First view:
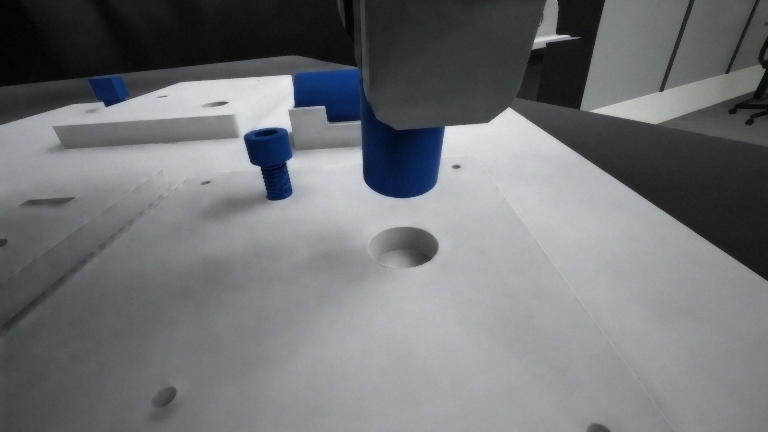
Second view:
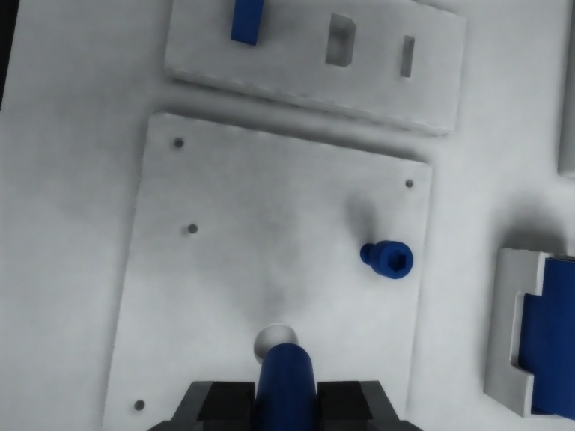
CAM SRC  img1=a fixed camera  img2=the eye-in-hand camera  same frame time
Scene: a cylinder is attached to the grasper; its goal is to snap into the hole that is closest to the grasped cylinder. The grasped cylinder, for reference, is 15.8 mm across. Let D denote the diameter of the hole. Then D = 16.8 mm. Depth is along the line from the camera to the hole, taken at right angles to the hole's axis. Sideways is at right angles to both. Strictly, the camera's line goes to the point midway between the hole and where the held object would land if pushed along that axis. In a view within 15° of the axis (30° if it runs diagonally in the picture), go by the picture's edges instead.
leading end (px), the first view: (400, 176)
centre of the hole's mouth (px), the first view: (402, 245)
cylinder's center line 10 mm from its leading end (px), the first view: (402, 134)
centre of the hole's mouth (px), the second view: (276, 346)
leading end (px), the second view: (287, 367)
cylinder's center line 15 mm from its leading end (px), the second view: (286, 393)
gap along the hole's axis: 18 mm
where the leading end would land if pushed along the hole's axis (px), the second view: (276, 346)
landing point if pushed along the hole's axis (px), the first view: (402, 245)
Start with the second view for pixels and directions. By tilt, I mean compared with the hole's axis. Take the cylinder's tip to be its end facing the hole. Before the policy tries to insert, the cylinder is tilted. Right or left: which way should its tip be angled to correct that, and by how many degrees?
Left, 12.2 degrees
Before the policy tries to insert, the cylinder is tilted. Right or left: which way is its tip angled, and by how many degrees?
Right, 12.2 degrees
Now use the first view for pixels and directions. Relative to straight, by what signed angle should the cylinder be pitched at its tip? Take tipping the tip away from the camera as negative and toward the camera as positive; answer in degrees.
+12.1°
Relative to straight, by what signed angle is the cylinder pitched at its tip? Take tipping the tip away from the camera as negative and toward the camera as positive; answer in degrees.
-12.1°
